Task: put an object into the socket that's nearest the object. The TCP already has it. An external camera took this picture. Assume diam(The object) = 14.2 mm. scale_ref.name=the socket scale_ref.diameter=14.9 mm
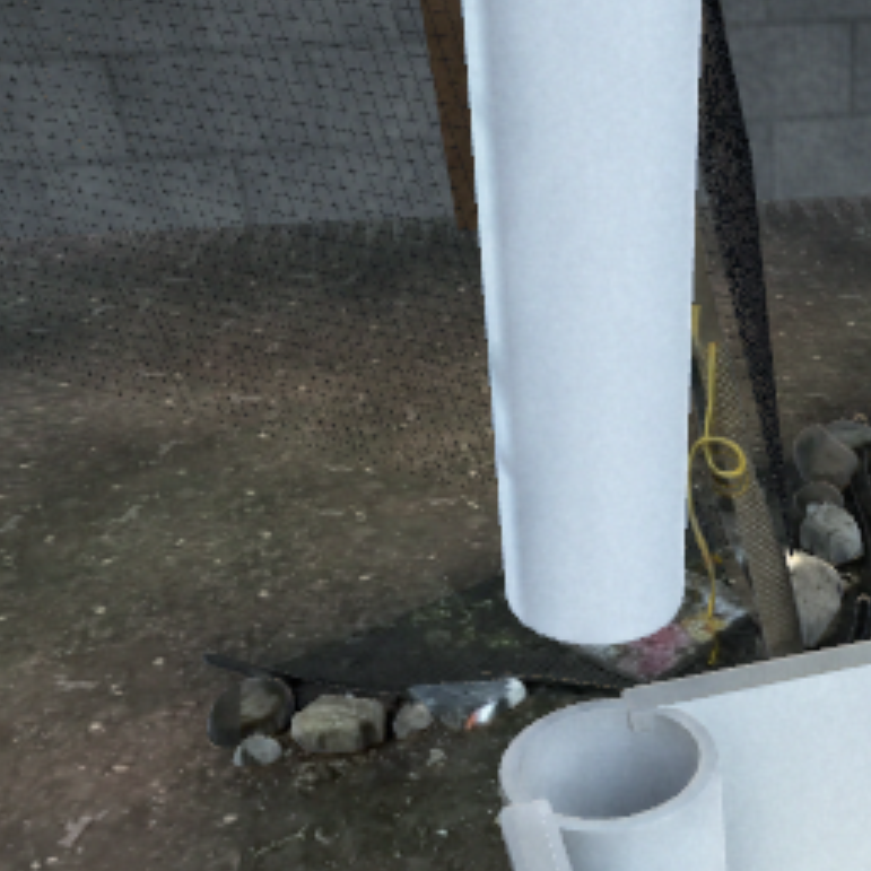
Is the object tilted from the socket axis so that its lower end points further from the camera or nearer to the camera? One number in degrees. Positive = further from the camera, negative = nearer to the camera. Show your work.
If it were straight, the object would be seen about 59° from end-on
It's seen about 56° from end-on
Its top leans 59 - 56 = 3° nearer to the camera, so its lower end points further from the camera
So: 3

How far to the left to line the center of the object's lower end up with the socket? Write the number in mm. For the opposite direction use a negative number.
0.6

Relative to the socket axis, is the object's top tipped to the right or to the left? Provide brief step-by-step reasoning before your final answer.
Lower end at [595, 595]
30 mm back along its center line: [587, 225]
If it were straight, that would be at [549, 216]
The difference has a component of 37.0 px to the right
At about 14.88 px/mm, that's 37.0 / 14.88 = 2.5 mm
Its top leans asin(2.5 / 30) = 5° that way, so its lower end points to the left
So: right

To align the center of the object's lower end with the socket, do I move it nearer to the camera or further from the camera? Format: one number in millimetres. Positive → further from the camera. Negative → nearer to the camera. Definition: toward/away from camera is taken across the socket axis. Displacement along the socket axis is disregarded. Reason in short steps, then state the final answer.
Lower end at [595, 595], socket at [609, 759]
Gap along the axis ≈ 12.1 mm
Pushed straight in, it lands at [610, 714]
Its miss has a component of 45.2 px further from the camera
Scale that way ≈ 6.93 px/mm
Offset = 45.2 / 6.93 = 6.5 mm
So: -6.5

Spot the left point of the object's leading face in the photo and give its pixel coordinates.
[506, 597]

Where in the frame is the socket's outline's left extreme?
[518, 770]

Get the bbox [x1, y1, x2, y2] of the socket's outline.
[518, 708, 698, 818]

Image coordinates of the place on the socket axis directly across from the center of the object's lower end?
[593, 638]
